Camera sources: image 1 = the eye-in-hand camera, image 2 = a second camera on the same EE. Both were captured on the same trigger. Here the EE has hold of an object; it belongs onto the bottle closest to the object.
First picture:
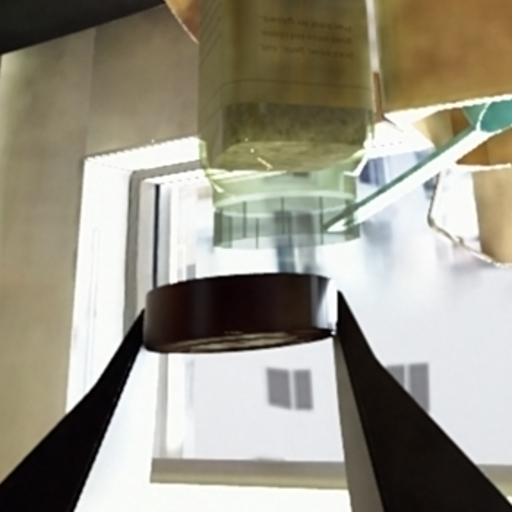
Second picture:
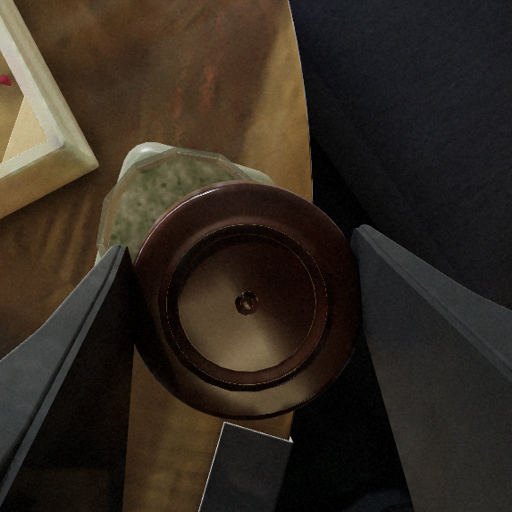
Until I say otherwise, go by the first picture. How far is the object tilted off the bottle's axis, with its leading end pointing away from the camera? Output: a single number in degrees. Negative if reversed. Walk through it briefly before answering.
If it were straight, the object would be seen about 88° from end-on
It's seen about 81° from end-on
Its rear end leans 88 - 81 = 7° toward the camera, so its leading end points away from the camera
So: +7
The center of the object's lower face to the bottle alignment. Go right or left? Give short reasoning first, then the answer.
Leading end at [242, 289], bottle at [287, 242]
Gap along the axis ≈ 11.5 mm
Pushed straight on, it lands at [242, 240]
Its miss has a component of 45.0 px left
Scale that way ≈ 3.94 px/mm
Offset = 45.0 / 3.94 = 11.4 mm
So: Right
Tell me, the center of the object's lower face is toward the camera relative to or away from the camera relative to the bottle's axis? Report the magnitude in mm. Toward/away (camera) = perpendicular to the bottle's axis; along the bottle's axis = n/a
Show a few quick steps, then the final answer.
Leading end at [242, 289], bottle at [287, 242]
Gap along the axis ≈ 11.5 mm
Pushed straight on, it lands at [242, 240]
Its miss has a component of 4.5 px toward the camera
Scale that way ≈ 0.38 px/mm
Offset = 4.5 / 0.38 = 11.8 mm
So: Toward, 11.8 mm
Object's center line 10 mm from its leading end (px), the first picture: [243, 334]
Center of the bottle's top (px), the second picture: [185, 234]
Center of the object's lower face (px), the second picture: [242, 290]
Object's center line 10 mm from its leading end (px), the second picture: [245, 301]
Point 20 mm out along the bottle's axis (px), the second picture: [183, 234]
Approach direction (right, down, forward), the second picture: [-0.06, 0.10, 0.99]
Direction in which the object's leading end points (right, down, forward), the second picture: [-0.05, -0.02, 1.00]
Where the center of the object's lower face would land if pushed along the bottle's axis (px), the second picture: [239, 285]
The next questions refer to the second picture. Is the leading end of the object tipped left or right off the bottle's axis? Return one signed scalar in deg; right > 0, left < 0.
0
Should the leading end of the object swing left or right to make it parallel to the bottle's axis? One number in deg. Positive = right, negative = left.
0
